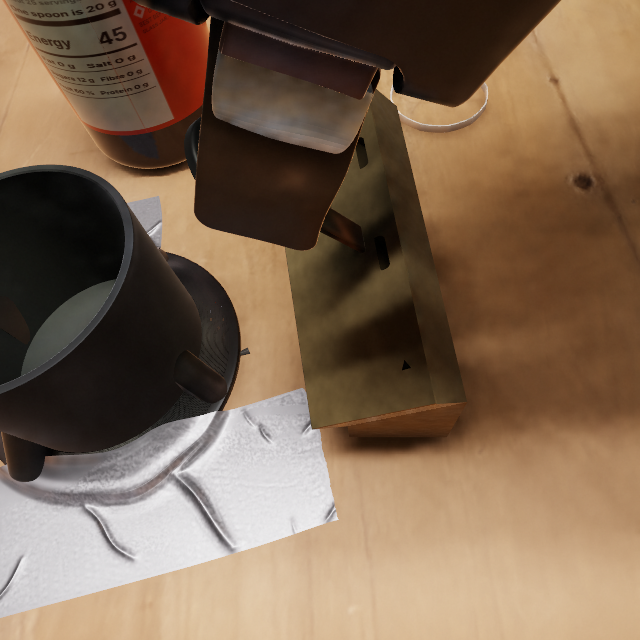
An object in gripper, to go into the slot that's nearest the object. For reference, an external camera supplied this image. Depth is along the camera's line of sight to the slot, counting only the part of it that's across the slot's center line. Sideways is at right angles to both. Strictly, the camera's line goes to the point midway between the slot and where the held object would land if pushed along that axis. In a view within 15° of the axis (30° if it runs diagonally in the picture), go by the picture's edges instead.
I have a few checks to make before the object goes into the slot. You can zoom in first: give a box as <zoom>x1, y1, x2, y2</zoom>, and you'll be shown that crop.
<zoom>280, 200, 400, 320</zoom>
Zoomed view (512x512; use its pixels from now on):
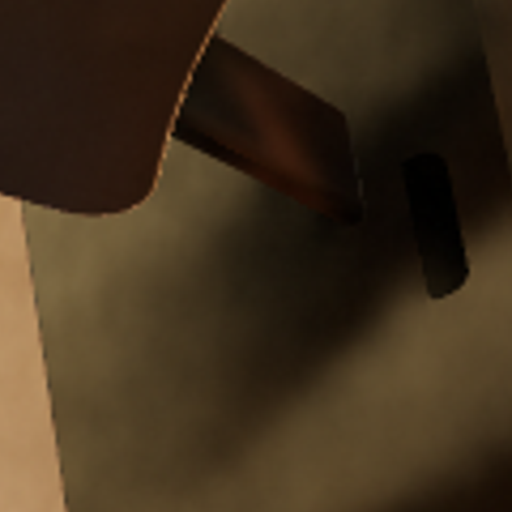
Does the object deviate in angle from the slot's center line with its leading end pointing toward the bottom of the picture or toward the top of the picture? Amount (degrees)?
Down, 5°
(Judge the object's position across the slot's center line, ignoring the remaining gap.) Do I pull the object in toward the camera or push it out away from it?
Pull it in toward the camera, 1.9 mm.
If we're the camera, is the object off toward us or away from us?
away from us
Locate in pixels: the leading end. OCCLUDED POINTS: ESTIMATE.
(351, 169)
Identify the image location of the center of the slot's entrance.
(435, 222)
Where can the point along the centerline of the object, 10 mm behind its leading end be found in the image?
(262, 119)
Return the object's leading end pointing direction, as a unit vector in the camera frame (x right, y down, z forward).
[0.60, 0.17, 0.78]
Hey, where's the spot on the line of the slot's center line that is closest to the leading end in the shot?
(367, 196)
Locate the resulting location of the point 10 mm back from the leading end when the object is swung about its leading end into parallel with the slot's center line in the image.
(254, 130)
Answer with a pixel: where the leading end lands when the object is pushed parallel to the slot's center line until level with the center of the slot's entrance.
(420, 197)
